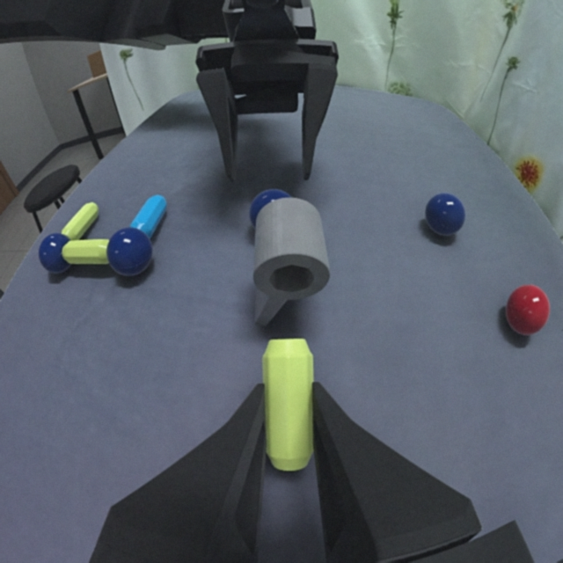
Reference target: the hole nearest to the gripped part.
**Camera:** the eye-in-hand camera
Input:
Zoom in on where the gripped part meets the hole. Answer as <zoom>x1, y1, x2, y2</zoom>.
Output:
<zoom>120, 200, 430, 510</zoom>
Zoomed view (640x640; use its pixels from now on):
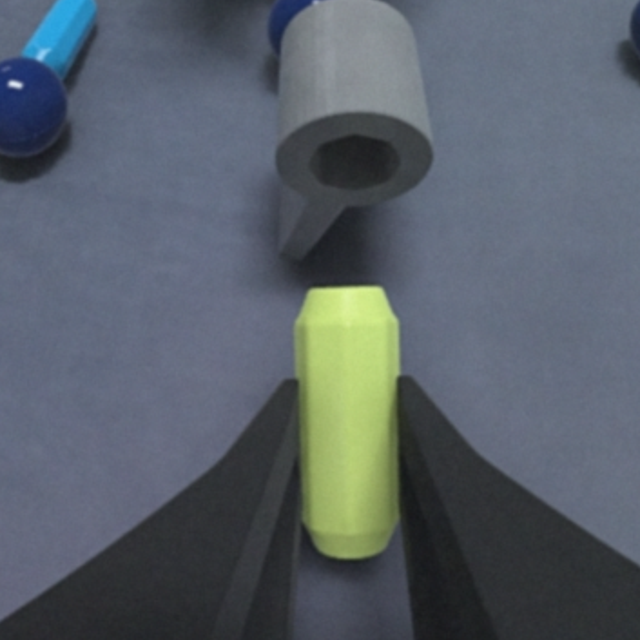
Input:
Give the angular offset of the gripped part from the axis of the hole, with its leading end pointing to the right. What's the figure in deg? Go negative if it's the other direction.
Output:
1
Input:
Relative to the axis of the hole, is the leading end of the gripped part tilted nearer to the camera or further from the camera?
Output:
Nearer
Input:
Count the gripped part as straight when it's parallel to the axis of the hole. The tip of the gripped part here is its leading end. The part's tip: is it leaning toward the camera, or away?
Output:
toward
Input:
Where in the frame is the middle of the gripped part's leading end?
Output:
[345, 288]
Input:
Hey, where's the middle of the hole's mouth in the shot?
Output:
[354, 164]
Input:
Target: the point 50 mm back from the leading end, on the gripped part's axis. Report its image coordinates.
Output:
[351, 538]
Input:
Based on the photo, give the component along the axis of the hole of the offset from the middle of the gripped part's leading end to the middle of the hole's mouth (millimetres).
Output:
28.7 mm
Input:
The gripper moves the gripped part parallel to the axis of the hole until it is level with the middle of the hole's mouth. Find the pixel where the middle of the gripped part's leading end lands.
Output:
[340, 164]
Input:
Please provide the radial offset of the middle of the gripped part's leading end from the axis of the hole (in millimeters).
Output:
3.0 mm
